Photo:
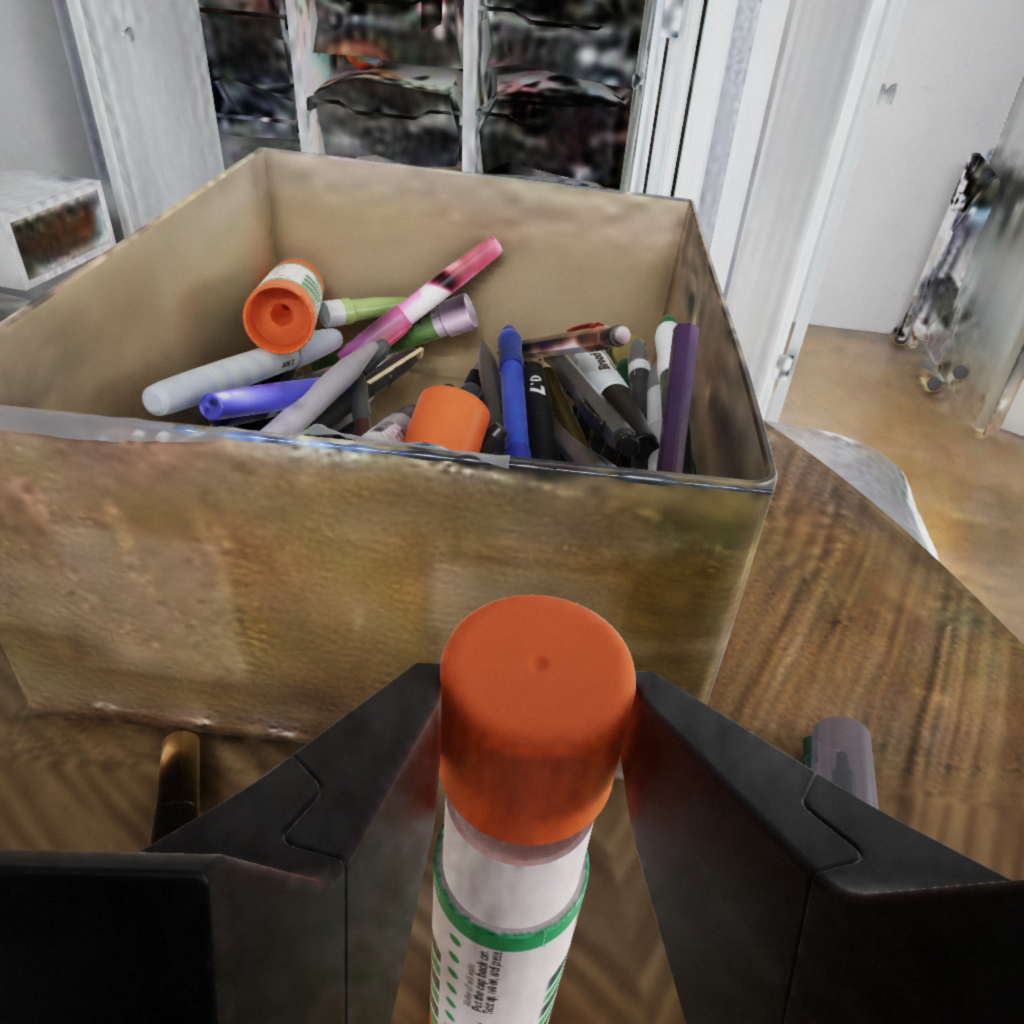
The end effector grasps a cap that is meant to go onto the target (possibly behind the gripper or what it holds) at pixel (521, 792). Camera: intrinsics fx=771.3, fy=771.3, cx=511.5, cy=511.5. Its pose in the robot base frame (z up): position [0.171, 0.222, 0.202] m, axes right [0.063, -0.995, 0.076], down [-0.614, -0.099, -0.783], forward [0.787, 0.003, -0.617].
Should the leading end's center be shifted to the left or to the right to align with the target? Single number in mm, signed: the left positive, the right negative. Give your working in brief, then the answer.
Leading end at [526, 761], target at [521, 792]
Gap along the axis ≈ 5.6 mm
Pushed straight on, it lands at [523, 782]
Its miss has a component of 0.2 px to the right
Scale that way ≈ 6.61 px/mm
Offset = 0.2 / 6.61 = 0.0 mm
Answer: 0.0

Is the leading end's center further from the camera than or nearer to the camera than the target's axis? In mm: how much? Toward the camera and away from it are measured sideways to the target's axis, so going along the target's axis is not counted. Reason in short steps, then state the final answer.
Leading end at [526, 761], target at [521, 792]
Gap along the axis ≈ 5.6 mm
Pushed straight on, it lands at [523, 782]
Its miss has a component of 9.6 px further from the camera
Scale that way ≈ 5.89 px/mm
Offset = 9.6 / 5.89 = 1.6 mm
Answer: further, 1.6 mm

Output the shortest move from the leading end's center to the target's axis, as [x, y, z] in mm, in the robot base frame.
[-1.6, 0.2, 0.0]

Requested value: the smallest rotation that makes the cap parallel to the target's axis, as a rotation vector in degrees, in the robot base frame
[1, 2, 0]

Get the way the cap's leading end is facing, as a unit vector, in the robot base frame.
[0.04, -0.02, -1.00]

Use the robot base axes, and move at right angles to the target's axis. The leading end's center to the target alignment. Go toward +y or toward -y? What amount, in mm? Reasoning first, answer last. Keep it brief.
Move to the right ≈ 0.0 mm, along [-0.08, -1.00, 0.00]
Move further from the camera ≈ -1.6 mm, along [1.00, -0.08, 0.00]
y: 0.0 × -1.0 + -1.6 × -0.08 = 0.1 mm
Answer: +y, 0.1 mm

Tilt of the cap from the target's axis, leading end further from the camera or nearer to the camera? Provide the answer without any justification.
further

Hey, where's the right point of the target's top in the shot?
[597, 805]

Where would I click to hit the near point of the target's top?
[510, 865]

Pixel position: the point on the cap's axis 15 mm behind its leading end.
[534, 699]

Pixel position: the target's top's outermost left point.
[446, 778]

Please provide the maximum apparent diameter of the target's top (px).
153 px

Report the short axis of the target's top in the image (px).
136 px

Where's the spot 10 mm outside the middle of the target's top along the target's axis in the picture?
[527, 752]

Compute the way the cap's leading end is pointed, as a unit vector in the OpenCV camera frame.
[-0.06, 0.76, 0.64]
